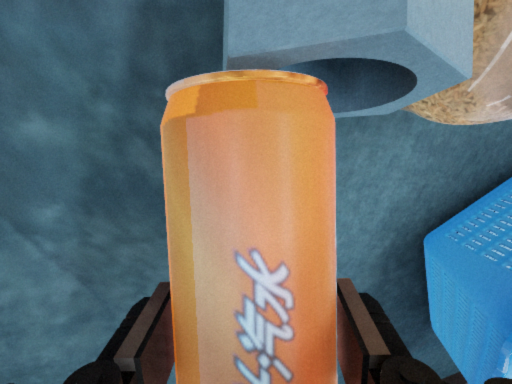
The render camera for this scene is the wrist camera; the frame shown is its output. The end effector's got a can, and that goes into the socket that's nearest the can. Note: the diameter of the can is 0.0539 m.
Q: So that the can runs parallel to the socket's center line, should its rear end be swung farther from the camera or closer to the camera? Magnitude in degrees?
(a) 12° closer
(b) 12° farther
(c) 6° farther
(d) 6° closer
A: d
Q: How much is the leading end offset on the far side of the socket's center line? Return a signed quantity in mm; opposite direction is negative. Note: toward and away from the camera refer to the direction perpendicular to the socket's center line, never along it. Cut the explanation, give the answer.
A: -13.5
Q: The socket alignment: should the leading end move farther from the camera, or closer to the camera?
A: farther
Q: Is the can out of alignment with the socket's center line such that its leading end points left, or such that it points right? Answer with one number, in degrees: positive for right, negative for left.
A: -3
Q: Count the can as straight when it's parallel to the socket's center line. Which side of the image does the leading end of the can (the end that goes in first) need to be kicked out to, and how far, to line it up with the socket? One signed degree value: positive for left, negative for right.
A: -3°
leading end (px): (247, 94)
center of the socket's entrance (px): (328, 92)
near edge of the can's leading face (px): (233, 69)
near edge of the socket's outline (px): (343, 57)
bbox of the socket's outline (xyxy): [251, 57, 417, 113]
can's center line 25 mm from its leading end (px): (249, 172)
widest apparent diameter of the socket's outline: 167 px
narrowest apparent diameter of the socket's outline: 54 px
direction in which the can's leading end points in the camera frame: [-0.03, -1.00, -0.09]
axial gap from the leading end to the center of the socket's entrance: 4.5 mm
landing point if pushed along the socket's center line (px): (247, 79)
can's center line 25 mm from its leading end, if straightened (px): (245, 172)
